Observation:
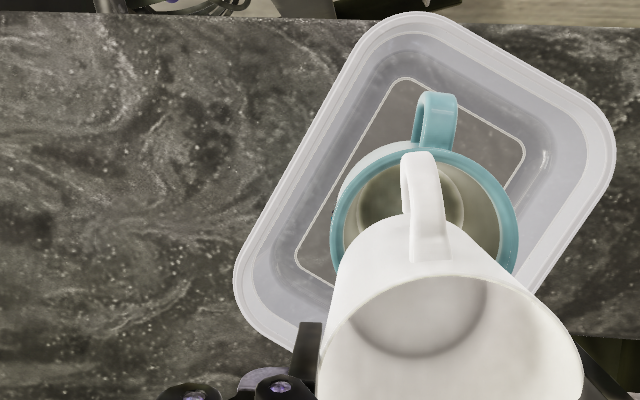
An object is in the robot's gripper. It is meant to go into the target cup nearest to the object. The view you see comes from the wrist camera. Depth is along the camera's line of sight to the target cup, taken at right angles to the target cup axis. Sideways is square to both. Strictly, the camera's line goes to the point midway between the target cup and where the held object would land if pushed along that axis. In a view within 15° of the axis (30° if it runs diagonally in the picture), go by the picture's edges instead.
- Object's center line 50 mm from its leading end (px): x=428, y=341
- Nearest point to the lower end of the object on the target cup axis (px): x=423, y=244
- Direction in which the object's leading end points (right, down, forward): [0.07, -0.20, 0.98]
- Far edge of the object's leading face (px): x=435, y=352
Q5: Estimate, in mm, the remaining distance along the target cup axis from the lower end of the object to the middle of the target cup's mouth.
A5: Hard to tell when looking along the axis: probably 0 to 11 mm. A look from the side would help.
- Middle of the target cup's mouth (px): x=422, y=241
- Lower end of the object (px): x=411, y=286
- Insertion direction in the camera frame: [0.10, -0.13, 0.99]
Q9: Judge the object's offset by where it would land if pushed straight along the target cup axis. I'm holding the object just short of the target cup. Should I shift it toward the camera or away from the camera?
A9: I should shift it toward the camera.
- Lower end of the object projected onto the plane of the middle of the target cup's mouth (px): x=410, y=283
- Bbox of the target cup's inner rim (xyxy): [337, 156, 511, 323]
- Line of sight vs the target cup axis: 14°
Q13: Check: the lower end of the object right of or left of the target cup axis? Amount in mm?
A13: Left, 10.9 mm
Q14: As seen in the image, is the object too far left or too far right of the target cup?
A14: Too far left
